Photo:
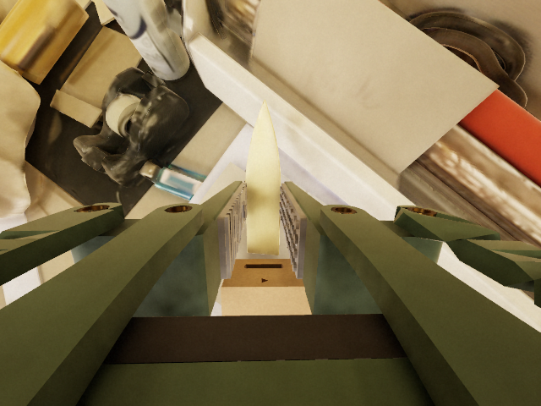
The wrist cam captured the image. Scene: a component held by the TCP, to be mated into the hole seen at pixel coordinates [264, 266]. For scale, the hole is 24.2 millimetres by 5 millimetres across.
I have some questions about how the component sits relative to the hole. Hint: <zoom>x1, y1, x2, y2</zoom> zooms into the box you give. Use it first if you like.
<zoom>160, 110, 350, 300</zoom>
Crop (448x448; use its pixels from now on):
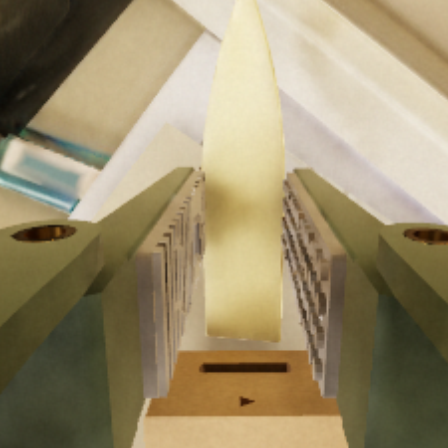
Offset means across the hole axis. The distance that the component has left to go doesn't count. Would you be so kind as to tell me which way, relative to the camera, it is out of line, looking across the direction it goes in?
Away from the camera
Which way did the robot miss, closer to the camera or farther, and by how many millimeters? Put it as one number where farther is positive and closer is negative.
+16.4 mm
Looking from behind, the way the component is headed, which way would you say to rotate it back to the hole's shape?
Counterclockwise.
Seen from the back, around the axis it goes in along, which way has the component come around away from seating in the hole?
Clockwise
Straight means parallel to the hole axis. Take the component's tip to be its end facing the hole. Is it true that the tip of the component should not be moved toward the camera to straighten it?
No
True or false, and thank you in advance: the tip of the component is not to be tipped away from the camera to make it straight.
True
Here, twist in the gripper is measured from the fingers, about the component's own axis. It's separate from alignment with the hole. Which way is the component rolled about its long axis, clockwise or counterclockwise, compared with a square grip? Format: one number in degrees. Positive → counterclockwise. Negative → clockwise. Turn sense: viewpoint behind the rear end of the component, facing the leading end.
-10
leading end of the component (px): (243, 338)
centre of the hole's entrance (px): (245, 367)
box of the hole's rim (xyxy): [198, 362, 292, 373]
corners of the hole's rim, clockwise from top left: (200, 363), (290, 362), (292, 372), (198, 373)
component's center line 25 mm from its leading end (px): (243, 258)
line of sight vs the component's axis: 63°
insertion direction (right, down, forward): [-0.01, 0.98, 0.19]
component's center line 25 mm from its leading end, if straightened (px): (243, 257)
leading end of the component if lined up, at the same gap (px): (245, 366)
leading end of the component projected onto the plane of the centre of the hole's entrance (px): (243, 339)
